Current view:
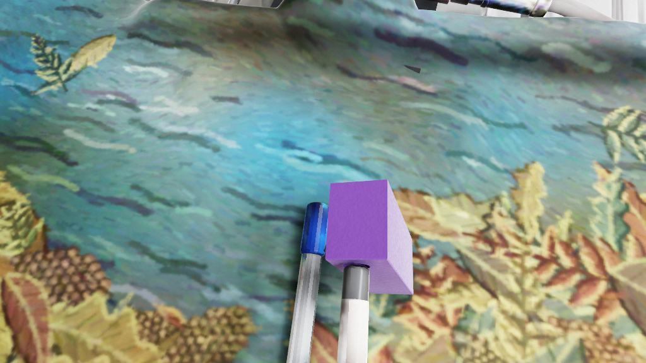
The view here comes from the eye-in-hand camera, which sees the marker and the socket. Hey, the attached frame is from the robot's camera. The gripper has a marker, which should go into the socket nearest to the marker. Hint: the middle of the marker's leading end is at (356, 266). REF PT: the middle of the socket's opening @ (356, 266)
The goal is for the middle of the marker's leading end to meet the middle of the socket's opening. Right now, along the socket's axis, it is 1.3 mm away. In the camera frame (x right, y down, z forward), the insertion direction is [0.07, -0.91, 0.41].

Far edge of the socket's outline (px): (355, 269)
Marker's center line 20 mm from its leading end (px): (354, 312)
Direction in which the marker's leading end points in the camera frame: [0.08, -0.92, 0.39]
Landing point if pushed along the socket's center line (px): (356, 263)
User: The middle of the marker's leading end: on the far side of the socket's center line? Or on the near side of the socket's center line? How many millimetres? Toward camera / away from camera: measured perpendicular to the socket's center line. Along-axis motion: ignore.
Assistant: Hard to tell from this view: probably between 11.0 mm to the near side and 1.0 mm to the near side. I'd look again from closer, or from another side.
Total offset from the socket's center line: 5.9 mm
